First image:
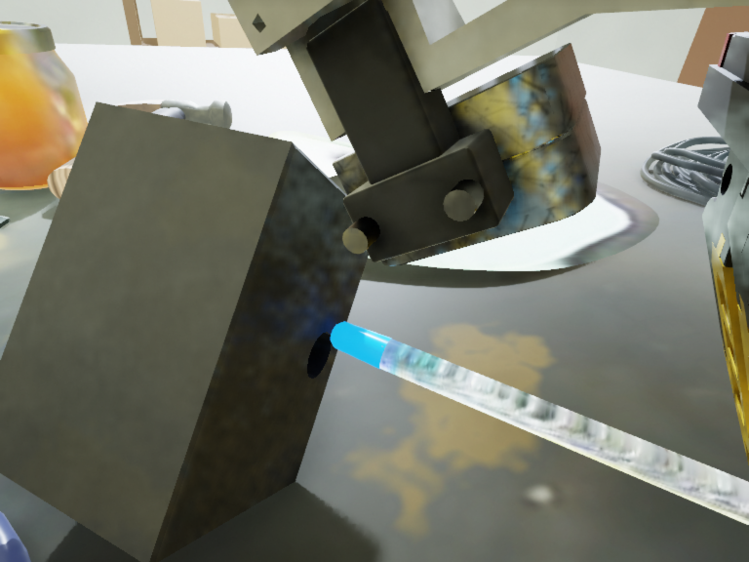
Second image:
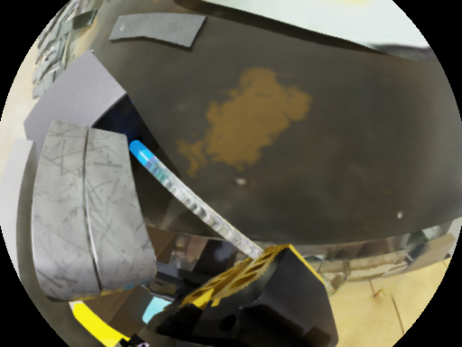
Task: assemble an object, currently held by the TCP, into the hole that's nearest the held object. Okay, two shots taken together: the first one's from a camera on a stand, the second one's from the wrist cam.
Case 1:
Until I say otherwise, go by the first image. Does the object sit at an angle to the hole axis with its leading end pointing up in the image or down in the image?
Up
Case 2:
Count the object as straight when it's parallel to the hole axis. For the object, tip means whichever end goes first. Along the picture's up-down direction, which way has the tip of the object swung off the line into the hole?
Upward
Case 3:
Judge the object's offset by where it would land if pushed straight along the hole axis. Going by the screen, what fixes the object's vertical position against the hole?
Bring it lower
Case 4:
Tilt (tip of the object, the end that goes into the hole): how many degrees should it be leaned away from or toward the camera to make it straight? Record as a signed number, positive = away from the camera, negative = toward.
3°
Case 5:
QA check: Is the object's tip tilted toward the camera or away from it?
The tip is tilted 3° toward the camera.
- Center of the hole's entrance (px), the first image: (319, 355)
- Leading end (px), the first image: (334, 332)
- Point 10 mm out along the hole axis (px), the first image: (353, 367)
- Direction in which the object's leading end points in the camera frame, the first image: [-0.90, -0.33, 0.28]
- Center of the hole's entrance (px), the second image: (134, 144)
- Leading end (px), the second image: (132, 143)
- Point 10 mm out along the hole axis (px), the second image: (144, 155)
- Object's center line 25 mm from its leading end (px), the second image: (162, 174)
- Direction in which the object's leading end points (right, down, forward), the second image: [-0.72, -0.68, -0.15]
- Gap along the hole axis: 2.2 mm
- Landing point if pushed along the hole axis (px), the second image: (130, 140)
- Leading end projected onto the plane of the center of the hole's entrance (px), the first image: (327, 330)
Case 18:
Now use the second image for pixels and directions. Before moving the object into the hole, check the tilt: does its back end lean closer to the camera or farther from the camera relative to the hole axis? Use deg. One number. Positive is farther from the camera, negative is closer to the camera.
3
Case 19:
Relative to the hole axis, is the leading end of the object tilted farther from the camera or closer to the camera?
Closer
